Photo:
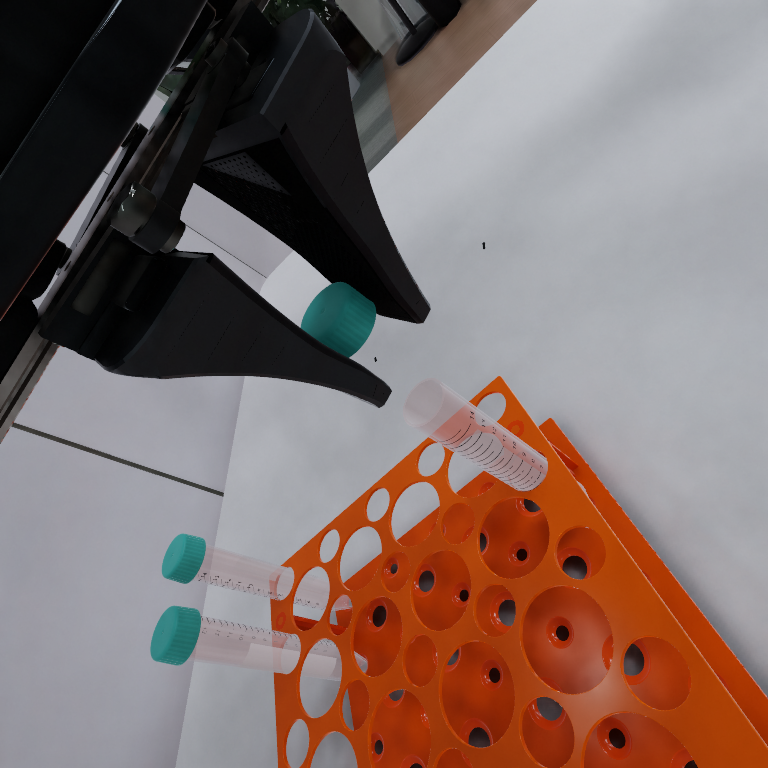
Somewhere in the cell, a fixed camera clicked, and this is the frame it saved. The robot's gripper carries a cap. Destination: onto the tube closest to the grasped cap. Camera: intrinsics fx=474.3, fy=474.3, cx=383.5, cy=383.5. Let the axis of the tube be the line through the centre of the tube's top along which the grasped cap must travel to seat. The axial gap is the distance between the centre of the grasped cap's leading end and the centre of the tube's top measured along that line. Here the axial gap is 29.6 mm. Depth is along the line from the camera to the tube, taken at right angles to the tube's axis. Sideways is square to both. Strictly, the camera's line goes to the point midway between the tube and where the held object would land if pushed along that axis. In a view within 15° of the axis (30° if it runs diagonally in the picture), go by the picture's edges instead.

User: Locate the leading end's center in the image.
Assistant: [349, 330]
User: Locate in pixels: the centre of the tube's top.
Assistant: [423, 401]
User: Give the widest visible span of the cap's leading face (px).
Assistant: 73
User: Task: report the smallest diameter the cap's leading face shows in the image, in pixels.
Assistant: 38
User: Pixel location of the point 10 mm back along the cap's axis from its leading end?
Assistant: [324, 312]
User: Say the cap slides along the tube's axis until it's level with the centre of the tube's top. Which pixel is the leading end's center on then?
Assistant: [415, 377]
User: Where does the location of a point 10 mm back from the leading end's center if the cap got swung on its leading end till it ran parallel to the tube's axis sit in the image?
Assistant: [323, 311]
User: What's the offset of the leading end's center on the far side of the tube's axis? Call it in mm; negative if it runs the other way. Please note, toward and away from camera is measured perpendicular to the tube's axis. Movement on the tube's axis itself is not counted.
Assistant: +10.1
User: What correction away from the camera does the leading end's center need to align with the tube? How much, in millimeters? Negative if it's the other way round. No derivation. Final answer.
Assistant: -10.1
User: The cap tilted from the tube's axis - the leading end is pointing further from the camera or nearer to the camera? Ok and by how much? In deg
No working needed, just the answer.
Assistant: 4 degrees further
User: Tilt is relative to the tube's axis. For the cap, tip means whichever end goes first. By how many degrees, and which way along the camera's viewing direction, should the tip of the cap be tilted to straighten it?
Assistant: 4° toward the camera
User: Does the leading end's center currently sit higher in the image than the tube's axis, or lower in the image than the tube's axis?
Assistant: higher
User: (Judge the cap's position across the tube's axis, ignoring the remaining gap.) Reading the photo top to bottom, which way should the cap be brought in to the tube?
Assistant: Toward the bottom
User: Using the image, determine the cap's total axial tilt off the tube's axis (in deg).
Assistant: 4
